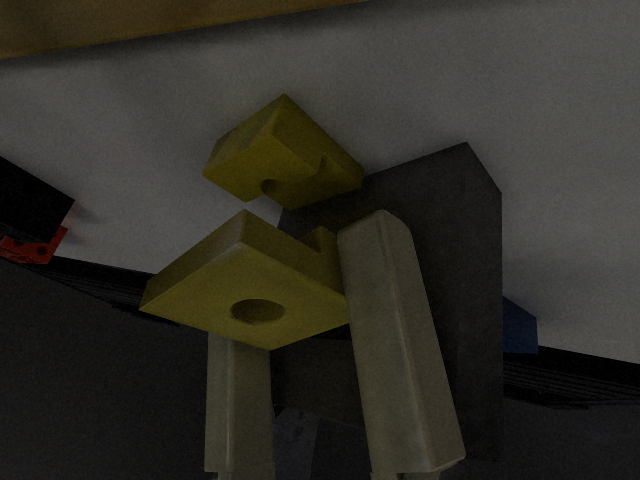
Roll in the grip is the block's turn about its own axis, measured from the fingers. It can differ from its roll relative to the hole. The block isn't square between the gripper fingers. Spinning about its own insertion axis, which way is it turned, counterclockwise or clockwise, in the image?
counterclockwise
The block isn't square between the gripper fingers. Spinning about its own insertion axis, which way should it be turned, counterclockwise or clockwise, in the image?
clockwise
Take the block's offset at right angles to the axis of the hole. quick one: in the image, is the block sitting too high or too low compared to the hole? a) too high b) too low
b
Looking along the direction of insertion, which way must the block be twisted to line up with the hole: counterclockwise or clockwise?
clockwise
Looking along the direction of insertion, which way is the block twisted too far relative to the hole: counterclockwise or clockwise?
counterclockwise
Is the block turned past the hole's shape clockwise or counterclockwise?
counterclockwise
